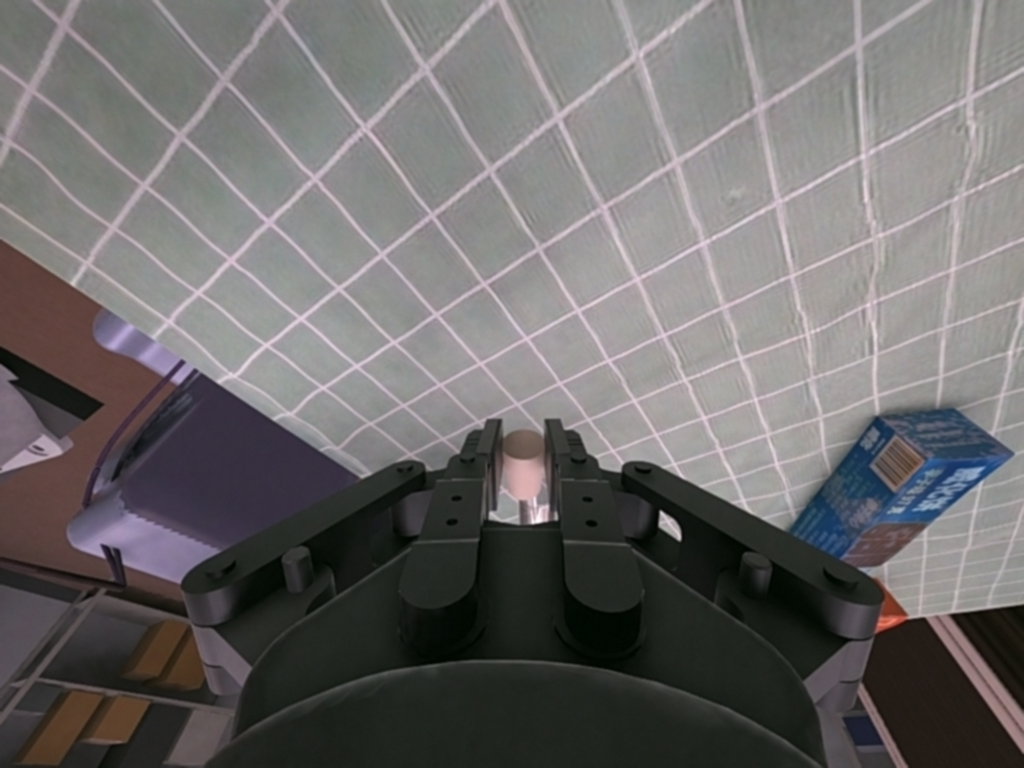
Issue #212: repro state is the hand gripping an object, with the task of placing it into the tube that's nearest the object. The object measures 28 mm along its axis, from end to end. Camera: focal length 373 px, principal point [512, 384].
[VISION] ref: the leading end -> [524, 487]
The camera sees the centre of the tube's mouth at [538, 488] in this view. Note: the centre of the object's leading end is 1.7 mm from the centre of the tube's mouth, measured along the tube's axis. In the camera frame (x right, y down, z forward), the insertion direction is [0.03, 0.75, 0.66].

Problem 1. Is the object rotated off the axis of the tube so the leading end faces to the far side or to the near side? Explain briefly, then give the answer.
If it were straight, the object would be seen about 33° from end-on
It's seen about 40° from end-on
Its back end leans 40 - 33 = 7° to the far side, so its leading end points to the near side
So: near side
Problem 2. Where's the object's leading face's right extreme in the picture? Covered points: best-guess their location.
[540, 487]
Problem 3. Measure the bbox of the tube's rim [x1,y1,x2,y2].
[520, 472, 556, 504]
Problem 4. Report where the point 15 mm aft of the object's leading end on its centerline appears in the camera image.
[523, 464]
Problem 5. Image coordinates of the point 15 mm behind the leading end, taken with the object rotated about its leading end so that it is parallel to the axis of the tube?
[523, 468]
